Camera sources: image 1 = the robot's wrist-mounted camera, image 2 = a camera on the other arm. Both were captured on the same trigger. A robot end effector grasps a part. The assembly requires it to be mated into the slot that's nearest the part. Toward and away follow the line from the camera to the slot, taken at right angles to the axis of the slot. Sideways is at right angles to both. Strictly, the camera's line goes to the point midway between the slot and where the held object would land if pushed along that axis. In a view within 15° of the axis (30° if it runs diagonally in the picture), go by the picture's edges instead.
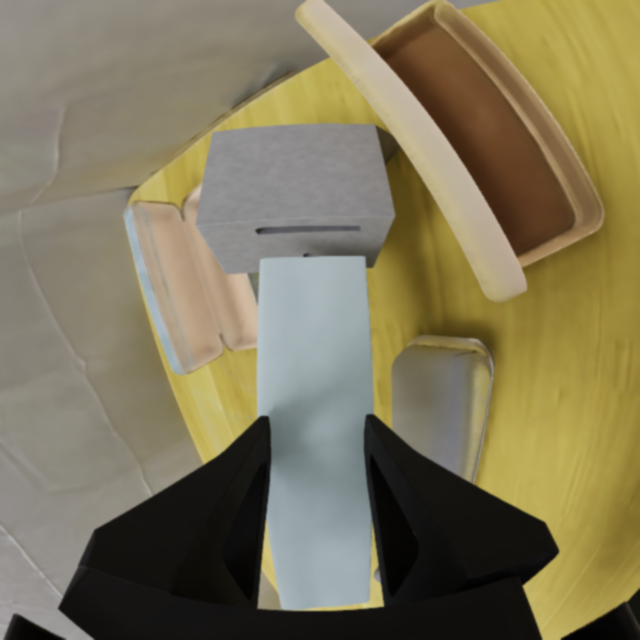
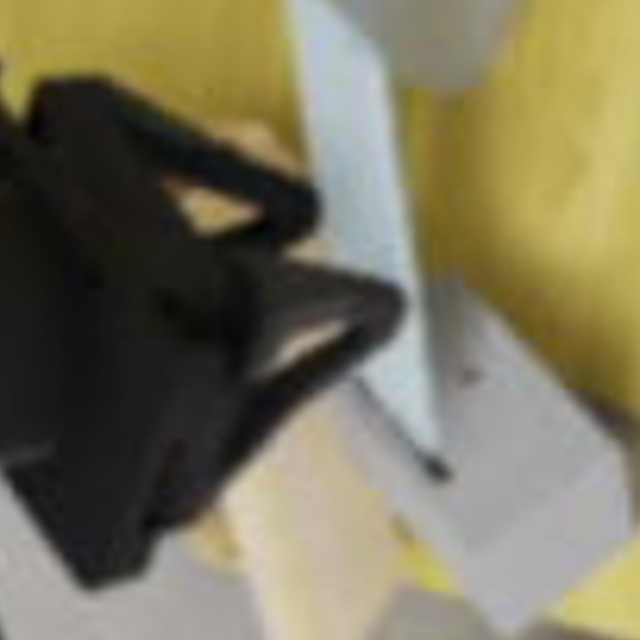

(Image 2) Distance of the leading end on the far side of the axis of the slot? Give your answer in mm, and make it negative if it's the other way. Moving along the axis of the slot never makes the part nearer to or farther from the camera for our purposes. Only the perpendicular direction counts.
1.4
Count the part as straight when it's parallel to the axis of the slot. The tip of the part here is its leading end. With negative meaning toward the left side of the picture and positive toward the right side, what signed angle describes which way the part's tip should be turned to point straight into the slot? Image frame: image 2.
+5°
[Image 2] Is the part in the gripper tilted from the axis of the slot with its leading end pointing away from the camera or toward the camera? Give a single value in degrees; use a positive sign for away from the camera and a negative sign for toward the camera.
-1
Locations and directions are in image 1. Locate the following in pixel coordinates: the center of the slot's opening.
[308, 228]
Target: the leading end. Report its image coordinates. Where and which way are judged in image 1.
[313, 256]
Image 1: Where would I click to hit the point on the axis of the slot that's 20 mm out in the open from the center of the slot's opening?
[310, 272]
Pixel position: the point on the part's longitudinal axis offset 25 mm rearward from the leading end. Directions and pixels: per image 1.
[315, 319]
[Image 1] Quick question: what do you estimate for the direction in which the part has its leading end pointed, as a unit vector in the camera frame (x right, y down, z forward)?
[-0.03, -0.99, 0.17]
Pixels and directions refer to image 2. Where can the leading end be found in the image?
[388, 401]
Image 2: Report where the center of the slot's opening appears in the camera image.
[400, 428]
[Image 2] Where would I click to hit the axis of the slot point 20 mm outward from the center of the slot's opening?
[387, 392]
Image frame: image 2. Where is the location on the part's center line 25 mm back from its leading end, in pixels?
[379, 350]
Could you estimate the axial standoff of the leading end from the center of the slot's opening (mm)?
13.3 mm
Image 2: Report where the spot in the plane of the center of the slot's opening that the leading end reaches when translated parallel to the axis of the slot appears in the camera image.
[397, 424]
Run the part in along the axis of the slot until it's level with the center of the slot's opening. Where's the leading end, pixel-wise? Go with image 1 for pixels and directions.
[312, 228]
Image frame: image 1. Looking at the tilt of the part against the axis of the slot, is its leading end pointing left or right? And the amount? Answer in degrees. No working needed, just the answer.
Right, 1°
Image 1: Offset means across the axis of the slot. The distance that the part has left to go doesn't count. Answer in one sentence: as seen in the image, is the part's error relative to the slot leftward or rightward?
Its error is rightward.
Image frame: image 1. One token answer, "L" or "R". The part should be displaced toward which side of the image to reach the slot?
L
